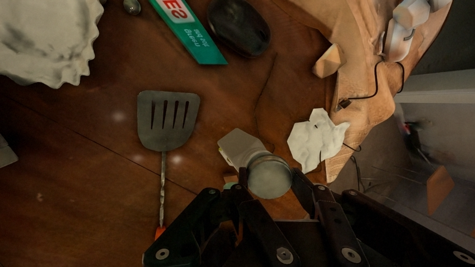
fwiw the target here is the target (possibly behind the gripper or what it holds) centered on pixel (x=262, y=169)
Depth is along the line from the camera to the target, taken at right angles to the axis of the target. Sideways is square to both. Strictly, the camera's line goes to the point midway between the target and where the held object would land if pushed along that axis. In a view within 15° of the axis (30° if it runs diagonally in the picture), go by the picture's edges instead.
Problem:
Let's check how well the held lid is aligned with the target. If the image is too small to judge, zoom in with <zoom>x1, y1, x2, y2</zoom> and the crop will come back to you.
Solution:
<zoom>210, 120, 310, 220</zoom>
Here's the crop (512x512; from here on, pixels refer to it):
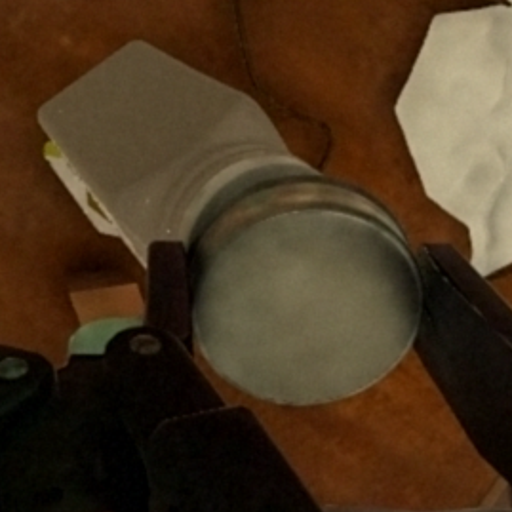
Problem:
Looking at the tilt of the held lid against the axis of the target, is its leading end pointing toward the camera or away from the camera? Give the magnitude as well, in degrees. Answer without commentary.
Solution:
Away, 10.2°
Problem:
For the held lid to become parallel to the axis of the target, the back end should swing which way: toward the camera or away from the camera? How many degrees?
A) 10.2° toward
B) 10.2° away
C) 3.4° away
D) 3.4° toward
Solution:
B
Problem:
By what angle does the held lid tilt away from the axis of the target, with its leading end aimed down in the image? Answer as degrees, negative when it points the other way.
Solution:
-18.7
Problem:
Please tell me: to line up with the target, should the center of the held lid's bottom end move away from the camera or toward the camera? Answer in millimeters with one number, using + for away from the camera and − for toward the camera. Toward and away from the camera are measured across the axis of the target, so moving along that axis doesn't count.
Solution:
0.3
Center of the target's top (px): [270, 252]
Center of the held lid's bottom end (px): [297, 276]
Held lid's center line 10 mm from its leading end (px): [306, 307]
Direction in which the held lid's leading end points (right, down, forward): [0.01, -0.32, 0.95]
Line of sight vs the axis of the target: 37.3°
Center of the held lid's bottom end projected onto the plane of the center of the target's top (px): [268, 252]
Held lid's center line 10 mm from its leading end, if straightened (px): [325, 300]
